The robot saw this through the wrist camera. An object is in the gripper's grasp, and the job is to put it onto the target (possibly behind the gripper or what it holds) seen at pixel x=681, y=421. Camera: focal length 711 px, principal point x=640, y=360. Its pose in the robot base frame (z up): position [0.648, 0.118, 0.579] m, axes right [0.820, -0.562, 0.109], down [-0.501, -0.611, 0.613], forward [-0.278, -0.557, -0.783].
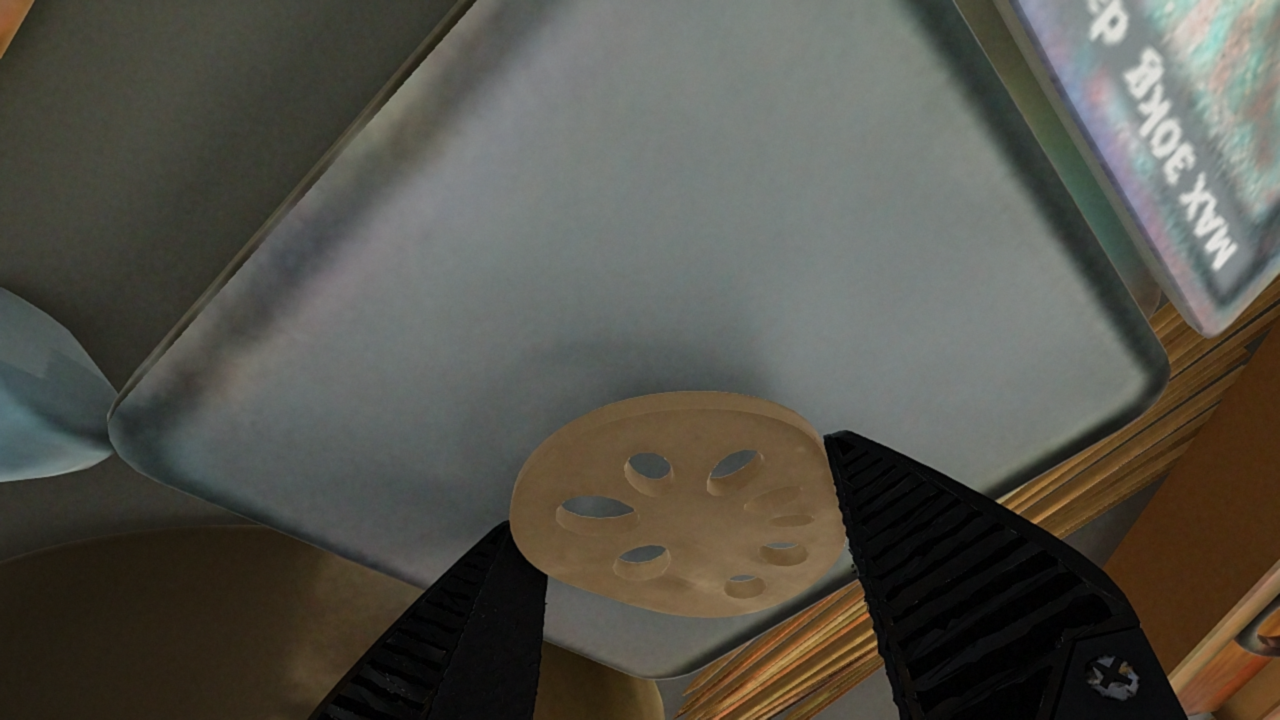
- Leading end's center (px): x=690, y=514
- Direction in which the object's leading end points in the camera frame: [-0.03, -0.69, 0.73]
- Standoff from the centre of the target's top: 15.4 mm
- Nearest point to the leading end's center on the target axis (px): x=694, y=479
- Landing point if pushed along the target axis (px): x=678, y=455

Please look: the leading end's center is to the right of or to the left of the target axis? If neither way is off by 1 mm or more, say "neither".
Left

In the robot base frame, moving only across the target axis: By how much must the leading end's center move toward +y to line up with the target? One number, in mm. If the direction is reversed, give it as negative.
7.7

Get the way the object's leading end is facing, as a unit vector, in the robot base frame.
[0.12, 0.03, -0.99]

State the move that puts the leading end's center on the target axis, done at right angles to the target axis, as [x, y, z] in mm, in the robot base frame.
[5.7, 7.7, 0.0]

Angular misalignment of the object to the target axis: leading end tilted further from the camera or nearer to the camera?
Nearer

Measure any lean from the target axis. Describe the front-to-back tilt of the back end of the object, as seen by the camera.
Leaning away from the camera

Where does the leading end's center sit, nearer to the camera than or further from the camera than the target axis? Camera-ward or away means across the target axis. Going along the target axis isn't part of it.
Further

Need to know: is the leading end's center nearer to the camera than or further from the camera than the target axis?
Further
